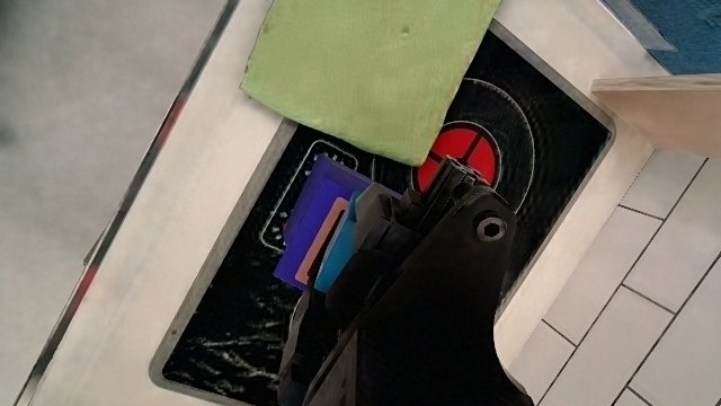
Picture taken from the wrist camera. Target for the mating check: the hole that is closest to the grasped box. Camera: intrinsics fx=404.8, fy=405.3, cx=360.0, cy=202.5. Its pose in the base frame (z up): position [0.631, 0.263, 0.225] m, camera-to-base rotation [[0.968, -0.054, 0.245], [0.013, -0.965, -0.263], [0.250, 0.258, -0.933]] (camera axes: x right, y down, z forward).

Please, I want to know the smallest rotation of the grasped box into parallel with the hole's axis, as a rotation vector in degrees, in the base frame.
[-5, 2, -2]
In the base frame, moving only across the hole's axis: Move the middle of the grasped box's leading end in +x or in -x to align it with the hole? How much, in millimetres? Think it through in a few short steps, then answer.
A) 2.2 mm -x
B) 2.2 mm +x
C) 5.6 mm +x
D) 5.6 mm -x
Move right ≈ -5.1 mm, along [0.96, -0.05, 0.29]
Move away from the camera ≈ 13.2 mm, along [-0.05, -1.00, -0.01]
x: -5.1 × 0.96 + 13.2 × -0.05 = -5.6 mm
Answer: D
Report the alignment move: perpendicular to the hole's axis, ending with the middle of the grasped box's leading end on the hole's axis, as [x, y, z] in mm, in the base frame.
[-5.5, -12.9, -1.7]
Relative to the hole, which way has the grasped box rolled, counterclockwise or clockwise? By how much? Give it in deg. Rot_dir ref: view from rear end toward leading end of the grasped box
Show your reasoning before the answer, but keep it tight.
Across its leading end, its midline runs from (339, 221) to (407, 251)
Matched to the hole, that would run from (340, 219) to (406, 253)
So it's rolled about 3° counterclockwise
Answer: 3 degrees counterclockwise
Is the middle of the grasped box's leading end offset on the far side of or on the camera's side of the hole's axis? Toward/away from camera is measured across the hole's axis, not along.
camera's side
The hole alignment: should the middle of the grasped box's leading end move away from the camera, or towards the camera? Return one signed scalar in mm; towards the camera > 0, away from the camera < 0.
-13.2
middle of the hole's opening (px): (359, 261)
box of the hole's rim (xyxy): [305, 208, 415, 310]
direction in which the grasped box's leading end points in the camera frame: [0.07, -0.35, 0.93]
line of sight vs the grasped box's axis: 26 degrees
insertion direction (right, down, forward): [0.04, -0.26, 0.96]
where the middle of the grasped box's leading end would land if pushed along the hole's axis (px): (374, 232)
